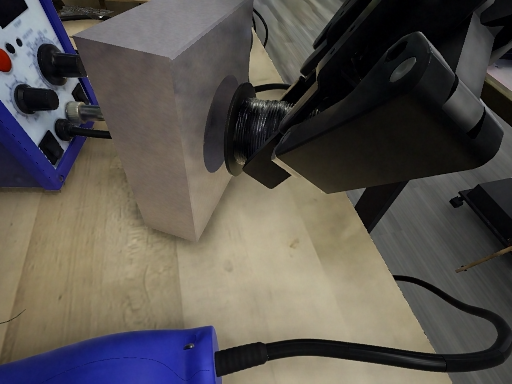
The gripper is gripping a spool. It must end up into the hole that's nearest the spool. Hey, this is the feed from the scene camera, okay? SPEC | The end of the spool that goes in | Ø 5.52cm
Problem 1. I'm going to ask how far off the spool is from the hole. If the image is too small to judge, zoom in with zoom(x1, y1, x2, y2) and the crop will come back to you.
zoom(120, 0, 330, 210)
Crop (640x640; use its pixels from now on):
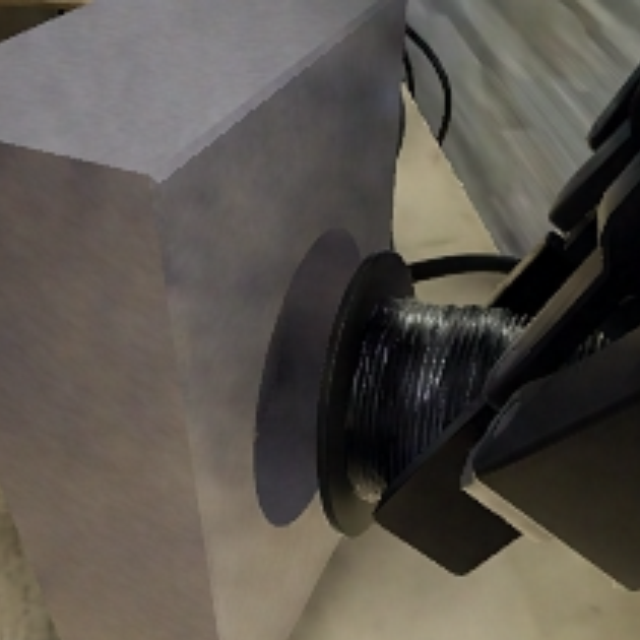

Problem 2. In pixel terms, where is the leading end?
(368, 398)

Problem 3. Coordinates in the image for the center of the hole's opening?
(315, 384)

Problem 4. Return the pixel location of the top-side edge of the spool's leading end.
(390, 251)

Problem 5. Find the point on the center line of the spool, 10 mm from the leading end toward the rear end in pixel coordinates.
(417, 406)

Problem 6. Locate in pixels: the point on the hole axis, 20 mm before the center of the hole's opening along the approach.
(412, 408)

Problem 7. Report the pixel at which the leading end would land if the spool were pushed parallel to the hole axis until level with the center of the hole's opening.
(315, 385)

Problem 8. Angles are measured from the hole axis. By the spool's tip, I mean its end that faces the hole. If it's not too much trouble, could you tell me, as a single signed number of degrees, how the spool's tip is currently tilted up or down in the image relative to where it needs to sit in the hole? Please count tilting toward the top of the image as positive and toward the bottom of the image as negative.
-5°

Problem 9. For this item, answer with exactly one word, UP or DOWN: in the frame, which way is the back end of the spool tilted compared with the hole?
UP

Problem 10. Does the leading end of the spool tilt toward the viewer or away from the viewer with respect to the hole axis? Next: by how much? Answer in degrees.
4 degrees away

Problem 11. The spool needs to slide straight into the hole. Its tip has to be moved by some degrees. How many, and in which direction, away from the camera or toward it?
4 degrees, toward the camera.

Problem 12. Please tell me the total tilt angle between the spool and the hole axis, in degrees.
6
